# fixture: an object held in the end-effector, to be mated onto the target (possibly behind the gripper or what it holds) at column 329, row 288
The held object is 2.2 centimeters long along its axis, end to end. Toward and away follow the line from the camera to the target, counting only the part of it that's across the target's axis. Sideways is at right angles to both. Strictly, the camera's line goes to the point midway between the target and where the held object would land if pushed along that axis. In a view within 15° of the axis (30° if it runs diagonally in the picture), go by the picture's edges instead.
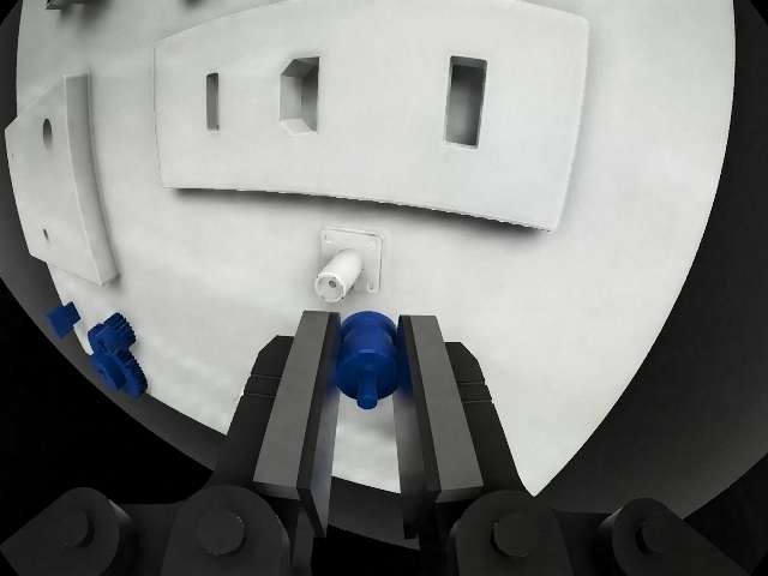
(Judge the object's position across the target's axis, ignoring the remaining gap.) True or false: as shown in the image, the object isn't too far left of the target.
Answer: True

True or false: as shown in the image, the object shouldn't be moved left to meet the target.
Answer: False

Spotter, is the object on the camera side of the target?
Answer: No

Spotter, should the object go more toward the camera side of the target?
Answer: Yes

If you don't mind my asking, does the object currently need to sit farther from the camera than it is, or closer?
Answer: closer

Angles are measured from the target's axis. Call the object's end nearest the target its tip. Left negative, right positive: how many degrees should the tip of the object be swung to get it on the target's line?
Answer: 11°

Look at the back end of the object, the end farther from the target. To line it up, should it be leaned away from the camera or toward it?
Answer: Away

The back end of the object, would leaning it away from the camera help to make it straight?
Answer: Yes

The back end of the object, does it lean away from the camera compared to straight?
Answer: No
